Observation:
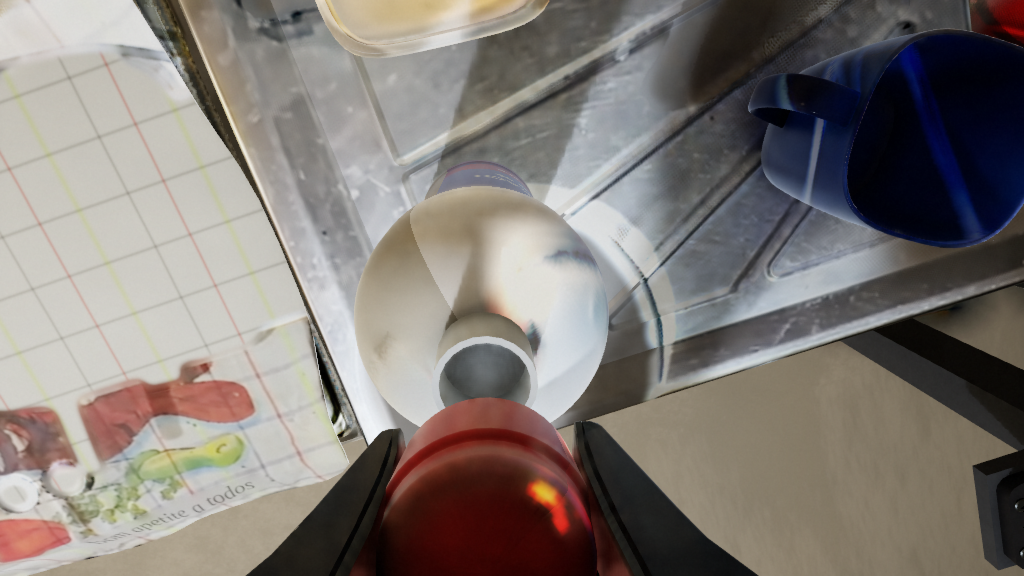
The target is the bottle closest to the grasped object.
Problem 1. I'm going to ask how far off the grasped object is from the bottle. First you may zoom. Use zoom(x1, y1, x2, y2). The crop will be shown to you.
zoom(370, 196, 750, 576)
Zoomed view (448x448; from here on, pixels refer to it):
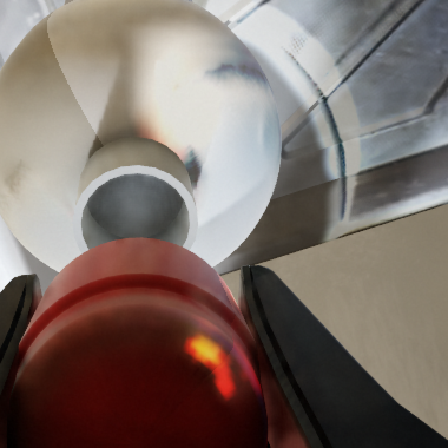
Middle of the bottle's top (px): (135, 224)
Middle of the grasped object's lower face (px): (138, 338)
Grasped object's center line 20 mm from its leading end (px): (138, 399)
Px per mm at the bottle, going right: 5.6
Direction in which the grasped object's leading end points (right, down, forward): [-0.04, -0.01, 1.00]
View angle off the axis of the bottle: 25°
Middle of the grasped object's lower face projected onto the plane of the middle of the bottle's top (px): (135, 233)
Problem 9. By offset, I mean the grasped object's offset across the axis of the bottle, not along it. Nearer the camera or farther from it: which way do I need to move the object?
Nearer the camera.
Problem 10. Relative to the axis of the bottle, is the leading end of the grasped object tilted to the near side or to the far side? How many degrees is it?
15° to the far side
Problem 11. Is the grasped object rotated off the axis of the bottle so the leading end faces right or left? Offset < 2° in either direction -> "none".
none
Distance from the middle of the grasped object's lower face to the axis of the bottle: 1.8 mm
